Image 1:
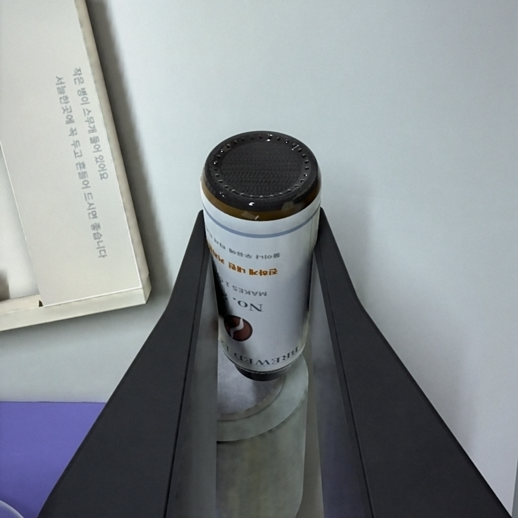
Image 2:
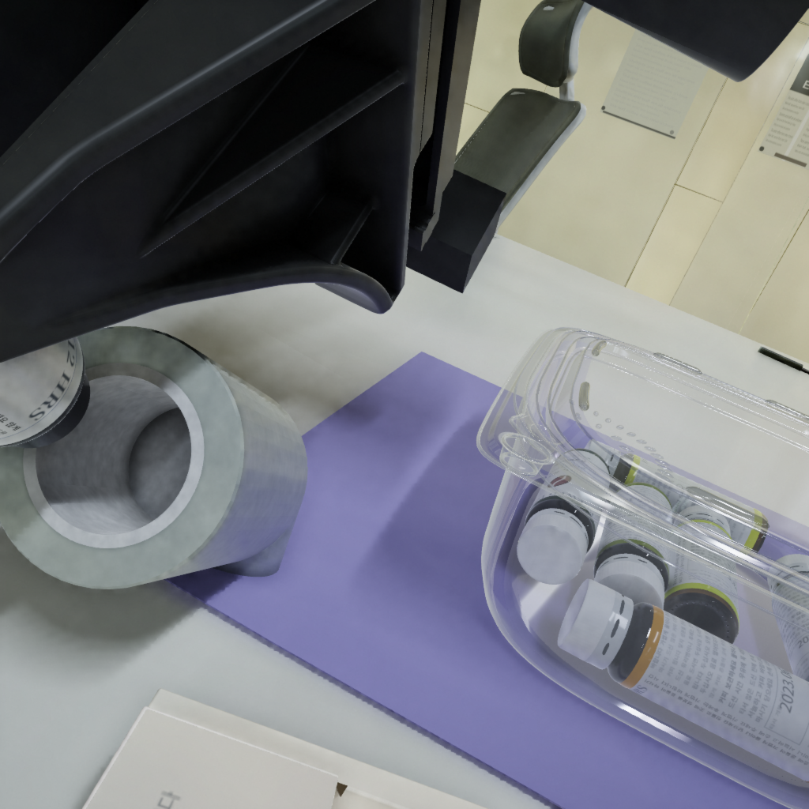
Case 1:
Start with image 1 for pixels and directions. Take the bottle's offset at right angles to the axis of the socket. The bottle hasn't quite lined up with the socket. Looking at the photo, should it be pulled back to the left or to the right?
It should be pulled back to the left.
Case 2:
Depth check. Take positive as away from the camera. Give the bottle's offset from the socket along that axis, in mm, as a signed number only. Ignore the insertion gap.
-4.4
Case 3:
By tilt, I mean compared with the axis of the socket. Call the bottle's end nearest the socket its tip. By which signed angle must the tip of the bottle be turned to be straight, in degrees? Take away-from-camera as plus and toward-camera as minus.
-13°
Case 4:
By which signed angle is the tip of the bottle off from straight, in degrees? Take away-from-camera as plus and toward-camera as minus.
+13°
